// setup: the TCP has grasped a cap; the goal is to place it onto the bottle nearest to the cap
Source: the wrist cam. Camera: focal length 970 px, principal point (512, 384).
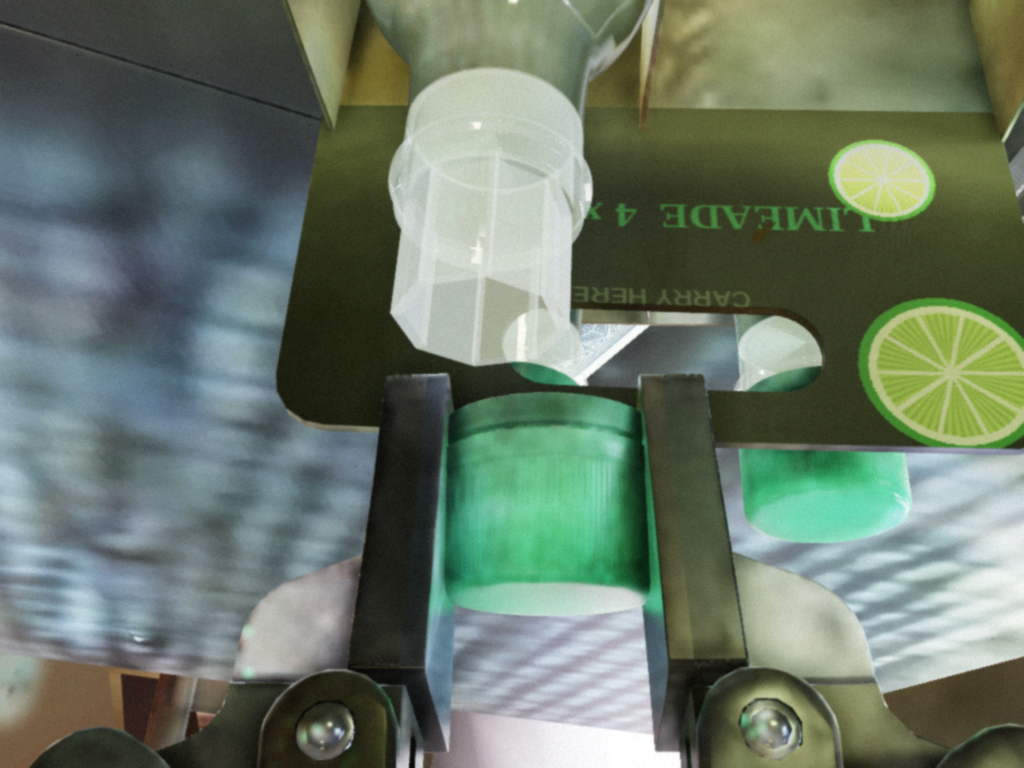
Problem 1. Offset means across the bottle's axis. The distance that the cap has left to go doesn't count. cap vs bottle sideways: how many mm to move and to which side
9 mm, left
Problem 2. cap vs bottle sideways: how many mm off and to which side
9 mm, right
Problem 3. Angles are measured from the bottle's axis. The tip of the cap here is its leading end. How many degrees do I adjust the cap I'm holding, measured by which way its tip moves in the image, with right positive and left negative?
2.3°
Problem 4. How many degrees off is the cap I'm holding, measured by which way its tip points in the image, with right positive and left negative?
-2.3°
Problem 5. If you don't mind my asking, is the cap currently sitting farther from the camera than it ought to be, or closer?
farther
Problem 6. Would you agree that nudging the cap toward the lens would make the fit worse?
No
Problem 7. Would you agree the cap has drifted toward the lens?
No
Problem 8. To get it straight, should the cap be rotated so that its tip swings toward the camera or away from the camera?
Away from the camera
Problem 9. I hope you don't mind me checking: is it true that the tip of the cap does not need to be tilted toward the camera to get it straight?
Yes
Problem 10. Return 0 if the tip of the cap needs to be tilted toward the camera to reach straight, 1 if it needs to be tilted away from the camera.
1
